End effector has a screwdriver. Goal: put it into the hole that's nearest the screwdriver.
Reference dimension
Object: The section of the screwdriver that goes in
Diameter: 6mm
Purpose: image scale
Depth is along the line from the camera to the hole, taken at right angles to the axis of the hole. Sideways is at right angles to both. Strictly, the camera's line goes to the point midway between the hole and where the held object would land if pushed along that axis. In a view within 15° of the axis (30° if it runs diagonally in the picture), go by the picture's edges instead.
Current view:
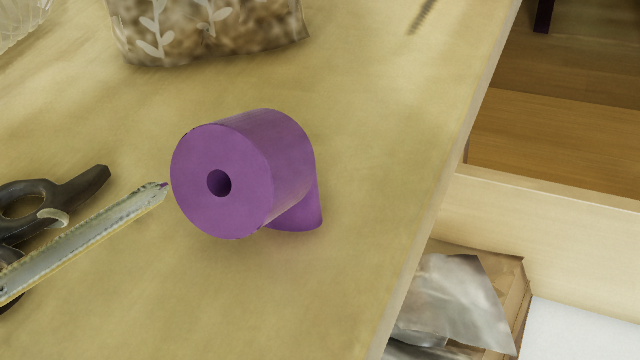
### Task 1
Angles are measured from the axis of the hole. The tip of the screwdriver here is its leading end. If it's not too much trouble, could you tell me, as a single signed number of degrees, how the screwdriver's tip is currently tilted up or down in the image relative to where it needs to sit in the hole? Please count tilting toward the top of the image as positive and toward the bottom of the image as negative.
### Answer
+7.0°
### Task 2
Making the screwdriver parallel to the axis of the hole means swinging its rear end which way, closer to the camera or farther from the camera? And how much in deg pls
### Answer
11.6° closer
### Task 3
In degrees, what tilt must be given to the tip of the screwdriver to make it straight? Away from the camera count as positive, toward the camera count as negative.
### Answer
+11.6°
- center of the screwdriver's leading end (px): (165, 185)
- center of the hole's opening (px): (218, 183)
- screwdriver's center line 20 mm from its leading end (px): (105, 223)
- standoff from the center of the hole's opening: 19.5 mm
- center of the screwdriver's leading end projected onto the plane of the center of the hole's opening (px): (208, 167)
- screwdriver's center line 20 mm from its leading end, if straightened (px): (110, 209)
